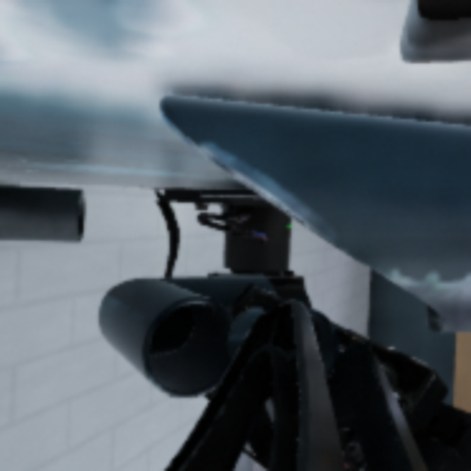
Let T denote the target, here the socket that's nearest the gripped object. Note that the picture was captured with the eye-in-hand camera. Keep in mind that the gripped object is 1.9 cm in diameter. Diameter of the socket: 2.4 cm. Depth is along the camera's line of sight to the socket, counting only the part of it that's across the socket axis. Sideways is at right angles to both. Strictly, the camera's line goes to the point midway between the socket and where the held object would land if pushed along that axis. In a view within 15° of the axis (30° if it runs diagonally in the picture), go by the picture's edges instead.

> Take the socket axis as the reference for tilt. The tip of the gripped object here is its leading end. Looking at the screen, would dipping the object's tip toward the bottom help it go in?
No
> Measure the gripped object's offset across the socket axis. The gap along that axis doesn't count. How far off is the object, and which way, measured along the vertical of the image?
9.2 mm toward the top
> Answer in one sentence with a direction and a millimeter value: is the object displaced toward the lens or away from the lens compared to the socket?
It is displaced 14.3 mm away from the lens.
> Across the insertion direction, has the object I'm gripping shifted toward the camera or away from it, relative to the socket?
It has shifted away from the camera.
